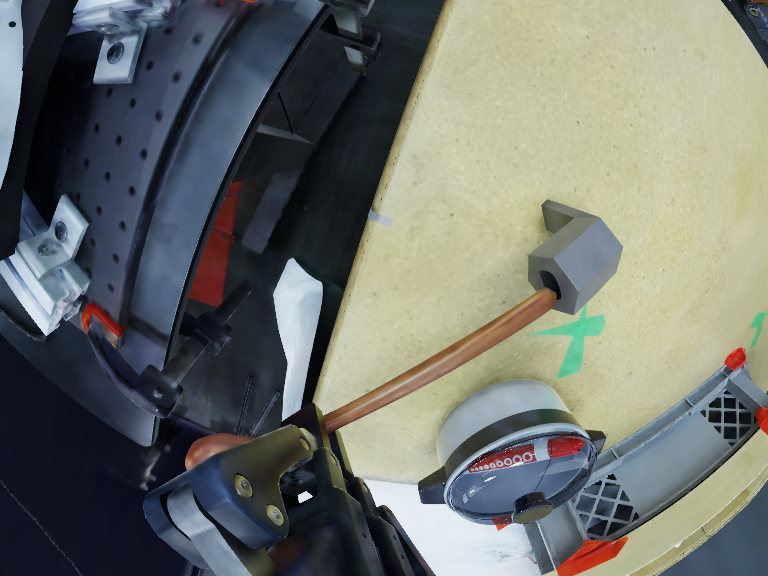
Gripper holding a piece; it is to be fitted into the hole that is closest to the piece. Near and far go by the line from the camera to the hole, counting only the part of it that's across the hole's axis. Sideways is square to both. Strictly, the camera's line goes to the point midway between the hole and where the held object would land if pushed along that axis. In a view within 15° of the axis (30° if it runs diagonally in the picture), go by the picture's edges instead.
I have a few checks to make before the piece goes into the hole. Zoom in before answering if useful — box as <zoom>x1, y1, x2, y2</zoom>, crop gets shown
<zoom>490, 250, 600, 360</zoom>
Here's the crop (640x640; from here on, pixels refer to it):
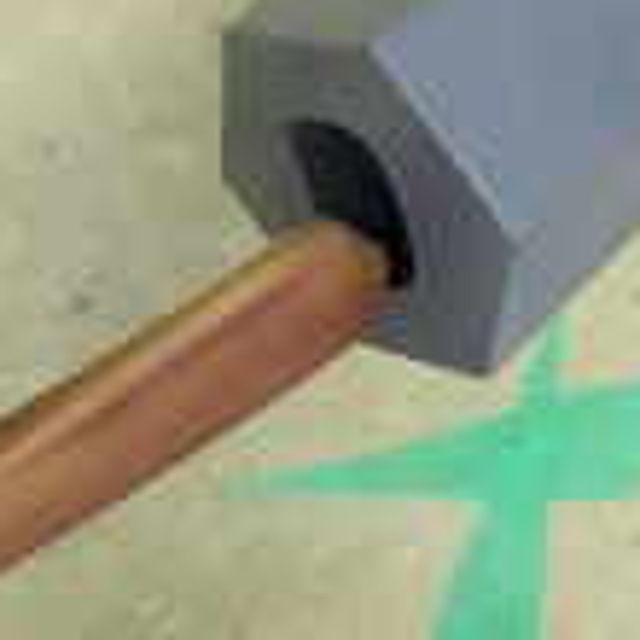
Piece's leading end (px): (379, 253)
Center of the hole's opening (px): (356, 206)
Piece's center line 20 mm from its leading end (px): (194, 377)
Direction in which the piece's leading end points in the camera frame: [0.86, -0.50, -0.03]

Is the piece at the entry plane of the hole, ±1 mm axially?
Yes
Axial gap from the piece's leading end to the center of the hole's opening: 0.0006 m
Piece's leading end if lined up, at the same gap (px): (351, 210)
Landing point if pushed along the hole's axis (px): (383, 249)

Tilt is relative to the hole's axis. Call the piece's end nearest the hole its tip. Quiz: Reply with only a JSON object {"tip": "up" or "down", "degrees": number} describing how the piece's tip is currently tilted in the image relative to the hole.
{"tip": "down", "degrees": 6}

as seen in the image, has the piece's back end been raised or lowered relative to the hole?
it's been raised.

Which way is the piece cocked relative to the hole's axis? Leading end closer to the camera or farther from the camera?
Closer

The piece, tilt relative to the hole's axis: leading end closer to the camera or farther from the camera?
Closer

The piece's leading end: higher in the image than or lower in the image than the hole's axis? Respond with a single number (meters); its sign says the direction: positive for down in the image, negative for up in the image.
+0.0043

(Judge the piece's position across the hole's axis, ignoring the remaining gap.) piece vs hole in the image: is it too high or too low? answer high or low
low
